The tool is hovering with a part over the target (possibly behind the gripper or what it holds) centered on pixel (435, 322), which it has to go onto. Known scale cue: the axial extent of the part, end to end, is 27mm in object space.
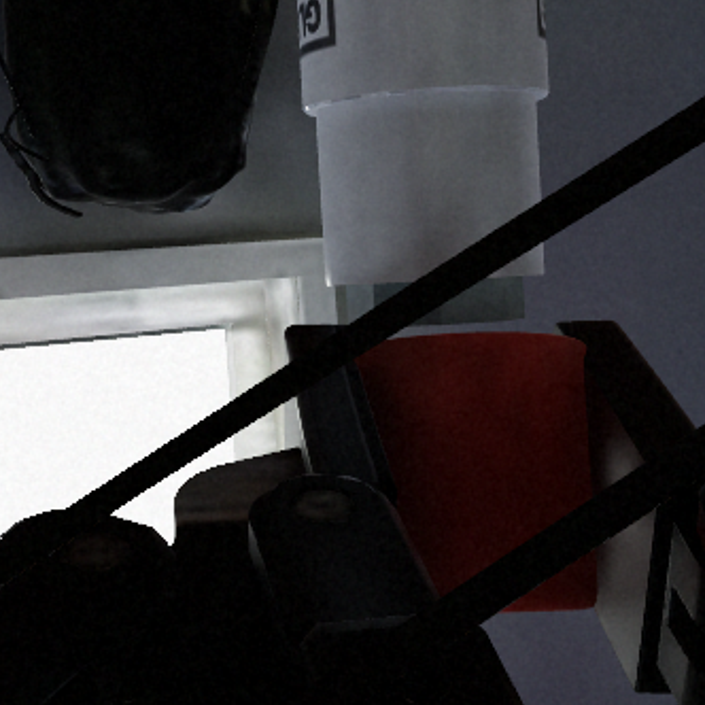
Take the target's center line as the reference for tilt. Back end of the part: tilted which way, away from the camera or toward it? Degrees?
Toward the camera, 11°
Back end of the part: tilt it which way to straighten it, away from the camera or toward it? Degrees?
Away from the camera, 11°
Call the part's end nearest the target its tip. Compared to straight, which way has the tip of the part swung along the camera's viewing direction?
Away from the camera
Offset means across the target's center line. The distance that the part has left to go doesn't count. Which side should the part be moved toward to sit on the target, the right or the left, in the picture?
left
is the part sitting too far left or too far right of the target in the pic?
too far right
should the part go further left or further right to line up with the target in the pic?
further left
